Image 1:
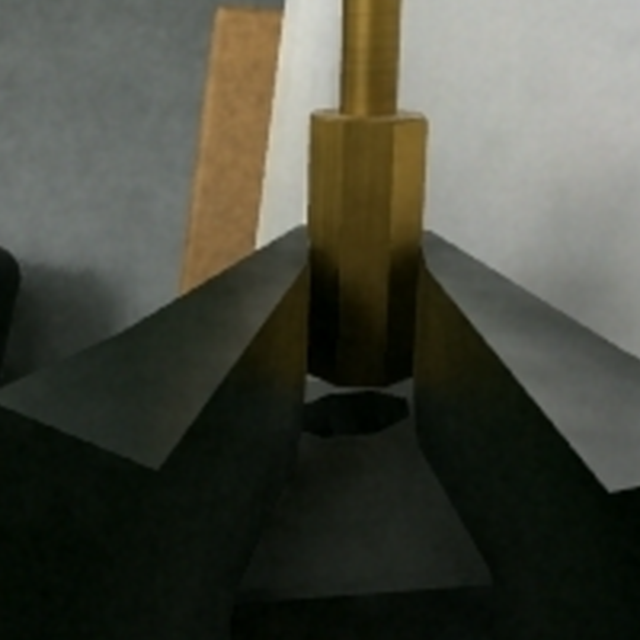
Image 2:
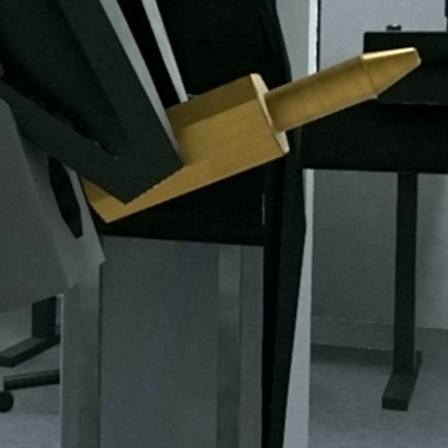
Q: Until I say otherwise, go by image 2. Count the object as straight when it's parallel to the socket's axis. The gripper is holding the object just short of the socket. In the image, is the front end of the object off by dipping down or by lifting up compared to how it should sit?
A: down

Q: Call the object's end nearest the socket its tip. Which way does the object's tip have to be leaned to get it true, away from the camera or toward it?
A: Toward

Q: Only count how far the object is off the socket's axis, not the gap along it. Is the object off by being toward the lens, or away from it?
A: Toward the lens, 1.6 mm.

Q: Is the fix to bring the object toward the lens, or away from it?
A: Away from the lens, 1.6 mm.
